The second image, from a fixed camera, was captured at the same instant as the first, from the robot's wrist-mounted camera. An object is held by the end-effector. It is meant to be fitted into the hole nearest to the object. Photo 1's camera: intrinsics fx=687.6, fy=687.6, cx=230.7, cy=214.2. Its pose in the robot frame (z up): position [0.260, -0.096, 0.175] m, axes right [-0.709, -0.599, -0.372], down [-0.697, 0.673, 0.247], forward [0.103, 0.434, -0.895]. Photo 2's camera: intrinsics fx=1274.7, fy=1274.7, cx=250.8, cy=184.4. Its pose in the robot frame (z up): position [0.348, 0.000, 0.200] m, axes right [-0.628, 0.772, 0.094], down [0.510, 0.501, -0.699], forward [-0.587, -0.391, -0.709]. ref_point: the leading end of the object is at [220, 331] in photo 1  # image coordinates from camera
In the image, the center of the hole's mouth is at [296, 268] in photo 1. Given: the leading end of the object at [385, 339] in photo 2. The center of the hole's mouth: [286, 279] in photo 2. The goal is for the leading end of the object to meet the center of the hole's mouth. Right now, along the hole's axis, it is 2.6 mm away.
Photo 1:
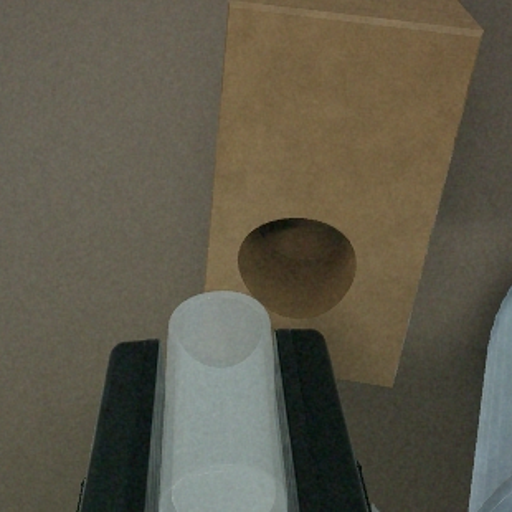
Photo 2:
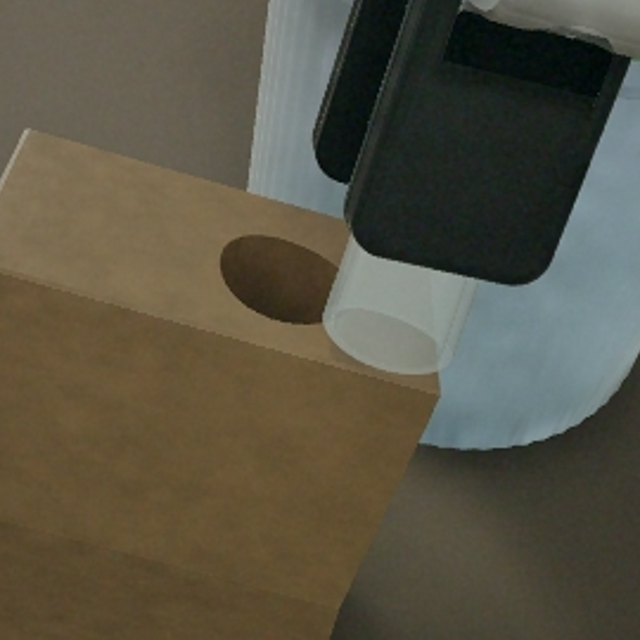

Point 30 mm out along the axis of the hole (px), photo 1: [280, 407]
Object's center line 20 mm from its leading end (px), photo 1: [222, 423]
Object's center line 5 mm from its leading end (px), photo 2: [398, 301]
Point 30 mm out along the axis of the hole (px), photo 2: [364, 68]
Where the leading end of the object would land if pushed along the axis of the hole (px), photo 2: [378, 355]
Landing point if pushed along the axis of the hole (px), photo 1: [222, 322]
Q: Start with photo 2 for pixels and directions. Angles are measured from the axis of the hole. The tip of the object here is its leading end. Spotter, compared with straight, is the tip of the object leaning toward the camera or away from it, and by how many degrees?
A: Toward the camera, 9°
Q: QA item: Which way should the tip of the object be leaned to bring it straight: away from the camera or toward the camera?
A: The tip should be leaned 9° away from the camera.
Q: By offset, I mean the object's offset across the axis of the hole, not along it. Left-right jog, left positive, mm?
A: 13.7 mm
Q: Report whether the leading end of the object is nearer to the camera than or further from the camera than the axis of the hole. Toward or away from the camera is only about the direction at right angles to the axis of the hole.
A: Nearer
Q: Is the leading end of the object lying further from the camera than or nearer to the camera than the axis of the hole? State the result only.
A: Nearer
